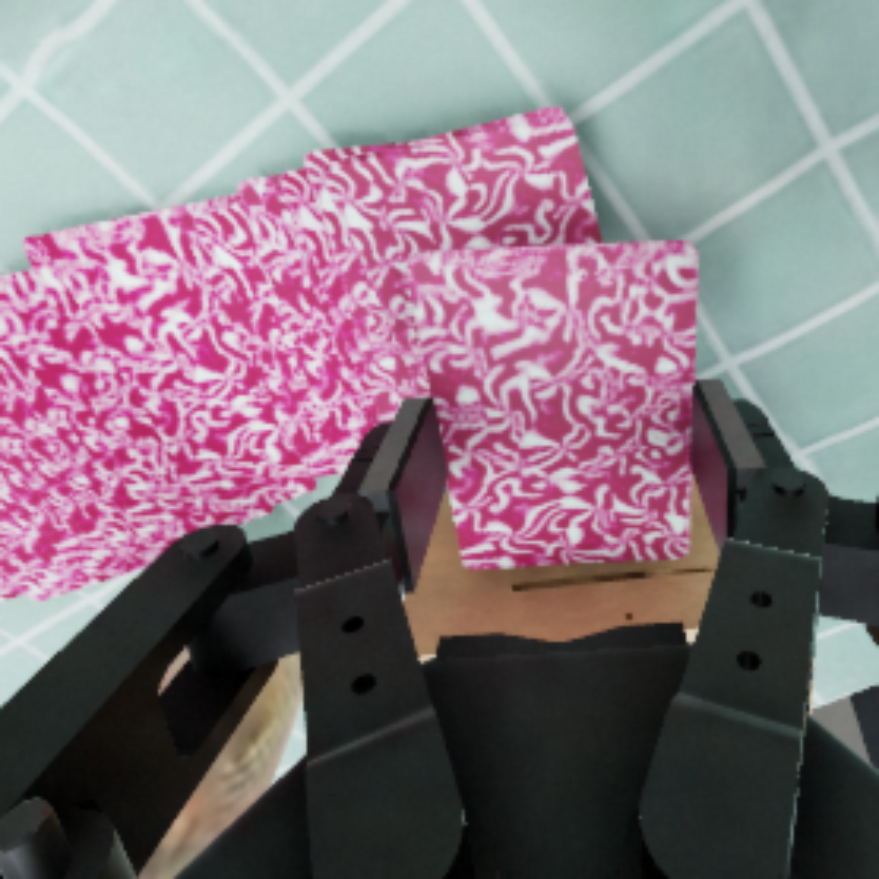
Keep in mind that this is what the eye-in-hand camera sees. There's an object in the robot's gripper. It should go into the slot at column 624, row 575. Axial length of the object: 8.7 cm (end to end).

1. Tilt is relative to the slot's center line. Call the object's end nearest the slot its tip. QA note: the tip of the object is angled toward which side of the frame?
Left
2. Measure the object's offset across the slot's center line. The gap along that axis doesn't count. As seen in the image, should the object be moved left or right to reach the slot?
Right
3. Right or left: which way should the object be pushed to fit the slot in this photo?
It should be pushed to the right.
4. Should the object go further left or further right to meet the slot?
right
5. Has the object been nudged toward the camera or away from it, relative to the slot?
Away from it
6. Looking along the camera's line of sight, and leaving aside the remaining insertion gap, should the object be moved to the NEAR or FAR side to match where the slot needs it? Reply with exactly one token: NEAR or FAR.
NEAR
